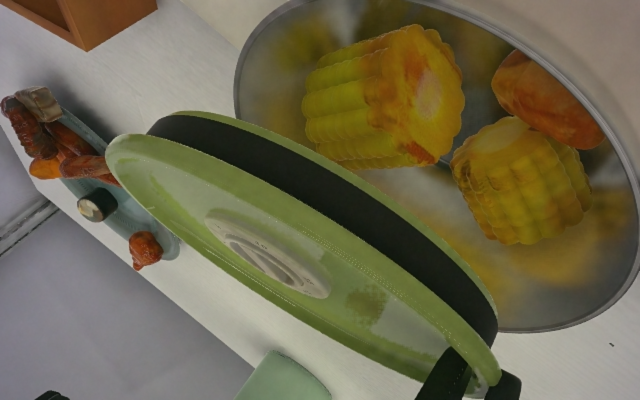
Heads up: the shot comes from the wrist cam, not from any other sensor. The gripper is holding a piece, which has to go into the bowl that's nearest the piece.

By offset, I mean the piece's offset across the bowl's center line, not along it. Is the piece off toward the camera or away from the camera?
away from the camera
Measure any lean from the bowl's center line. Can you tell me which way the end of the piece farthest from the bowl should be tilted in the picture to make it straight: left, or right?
Left
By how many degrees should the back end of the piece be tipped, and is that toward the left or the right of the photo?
7°, toward the left.
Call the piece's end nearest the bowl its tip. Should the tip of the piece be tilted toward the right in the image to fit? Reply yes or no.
yes
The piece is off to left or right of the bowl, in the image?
Left
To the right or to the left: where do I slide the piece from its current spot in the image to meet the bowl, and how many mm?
To the right, 11.0 mm
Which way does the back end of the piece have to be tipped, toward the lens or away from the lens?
Toward the lens
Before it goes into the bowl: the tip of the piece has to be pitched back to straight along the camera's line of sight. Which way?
Away from the lens
